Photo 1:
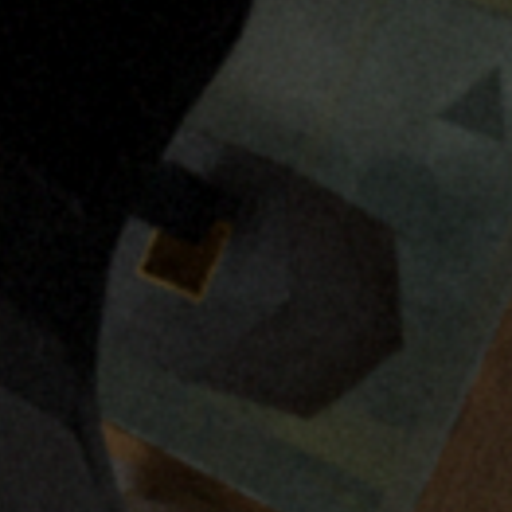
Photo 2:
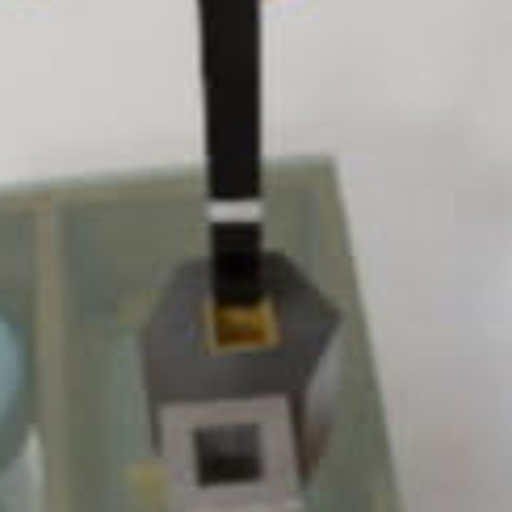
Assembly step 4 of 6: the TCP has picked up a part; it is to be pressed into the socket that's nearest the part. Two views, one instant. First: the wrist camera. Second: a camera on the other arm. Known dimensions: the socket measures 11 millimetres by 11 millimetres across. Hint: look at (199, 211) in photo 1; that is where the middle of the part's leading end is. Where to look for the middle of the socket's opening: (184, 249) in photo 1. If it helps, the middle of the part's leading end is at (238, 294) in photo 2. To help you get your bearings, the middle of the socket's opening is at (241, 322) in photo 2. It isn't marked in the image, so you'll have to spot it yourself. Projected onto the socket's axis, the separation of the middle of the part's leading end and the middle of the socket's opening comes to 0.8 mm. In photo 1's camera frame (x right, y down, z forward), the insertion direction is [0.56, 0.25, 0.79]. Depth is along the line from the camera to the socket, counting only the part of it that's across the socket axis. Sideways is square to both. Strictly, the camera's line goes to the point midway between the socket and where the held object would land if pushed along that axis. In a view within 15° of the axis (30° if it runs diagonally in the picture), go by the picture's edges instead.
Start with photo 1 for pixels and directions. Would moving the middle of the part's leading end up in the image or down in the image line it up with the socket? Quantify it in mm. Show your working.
Leading end at (199, 211), socket at (184, 249)
Gap along the axis ≈ 0.8 mm
Pushed straight in, it lands at (201, 212)
Its miss has a component of 41.1 px up in the image
Scale that way ≈ 6.93 px/mm
Offset = 41.1 / 6.93 = 5.9 mm
Answer: Down, 5.9 mm
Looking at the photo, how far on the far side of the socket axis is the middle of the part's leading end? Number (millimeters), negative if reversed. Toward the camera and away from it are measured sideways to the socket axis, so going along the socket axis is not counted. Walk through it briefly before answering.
Photo 1: leading end at (199, 211), socket at (184, 249)
Photo 2: leading end at (238, 294), socket at (241, 322)
Let g be the gap along the axis, d the offset away from photo 1's camera, and s the offset downward in photo 1
s ≈ -5.9 mm
In photo 1 it looks 0.3 mm out along the axis: 0.52 g + 0.85 d + 0.02 s = 0.3
In photo 2 it looks 5.2 mm out along the axis: 0.6 g - 0.06 d - 0.79 s = 5.2
Solving: g = 0.9 mm, d = -0.1 mm
Answer: -0.1
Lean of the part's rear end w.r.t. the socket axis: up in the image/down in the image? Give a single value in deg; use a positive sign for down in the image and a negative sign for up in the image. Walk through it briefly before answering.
Leading end at (199, 211)
10 mm back along its center line: (165, 194)
If it were straight, that would be at (165, 194)
The difference has a component of 0.7 px up in the image
At about 7.17 px/mm, that's 0.7 / 7.17 = 0.1 mm
Its rear end leans asin(0.1 / 10) = 1° that way, so its leading end points down in the image
Answer: -1
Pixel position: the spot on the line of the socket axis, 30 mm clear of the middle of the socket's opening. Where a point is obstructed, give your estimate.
(74, 201)
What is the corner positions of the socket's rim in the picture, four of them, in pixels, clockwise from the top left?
(170, 202), (229, 227), (198, 298), (139, 271)
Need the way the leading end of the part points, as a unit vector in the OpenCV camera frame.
[0.55, 0.26, 0.79]
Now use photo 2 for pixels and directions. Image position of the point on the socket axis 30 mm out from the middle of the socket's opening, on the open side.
(238, 215)
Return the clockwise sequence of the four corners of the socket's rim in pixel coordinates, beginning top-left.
(209, 302), (266, 296), (274, 342), (215, 348)
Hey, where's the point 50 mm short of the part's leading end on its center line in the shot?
(232, 100)
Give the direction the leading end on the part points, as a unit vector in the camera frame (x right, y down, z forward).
[0.05, 0.50, 0.86]
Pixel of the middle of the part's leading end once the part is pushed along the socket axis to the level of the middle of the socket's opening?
(238, 297)
